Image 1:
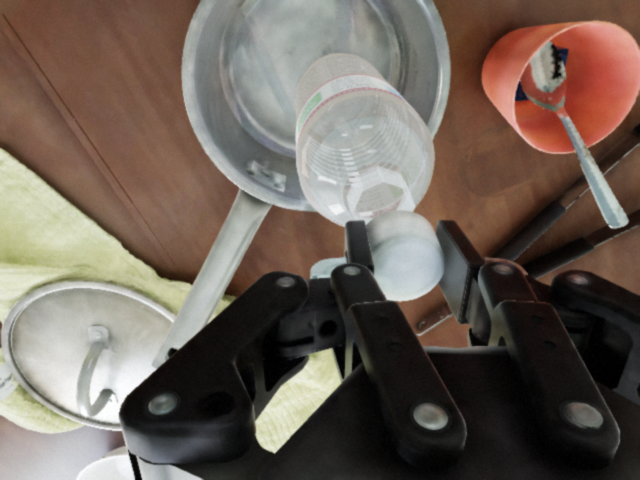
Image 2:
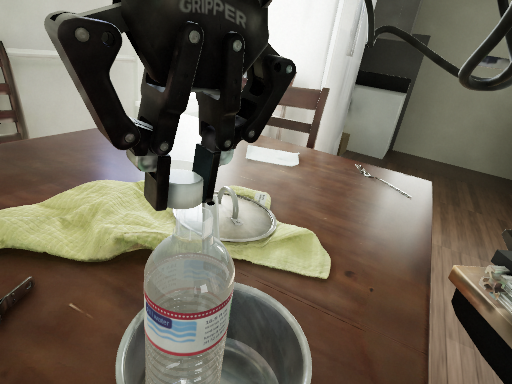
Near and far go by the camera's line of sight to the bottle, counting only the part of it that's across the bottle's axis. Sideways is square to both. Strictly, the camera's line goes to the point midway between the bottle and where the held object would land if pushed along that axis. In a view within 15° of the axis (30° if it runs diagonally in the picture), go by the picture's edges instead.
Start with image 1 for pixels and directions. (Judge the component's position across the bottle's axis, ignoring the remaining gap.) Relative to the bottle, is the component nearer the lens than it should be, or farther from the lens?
Farther
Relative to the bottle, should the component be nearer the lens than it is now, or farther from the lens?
Nearer
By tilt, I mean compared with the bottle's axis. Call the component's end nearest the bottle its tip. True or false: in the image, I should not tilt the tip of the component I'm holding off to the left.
False
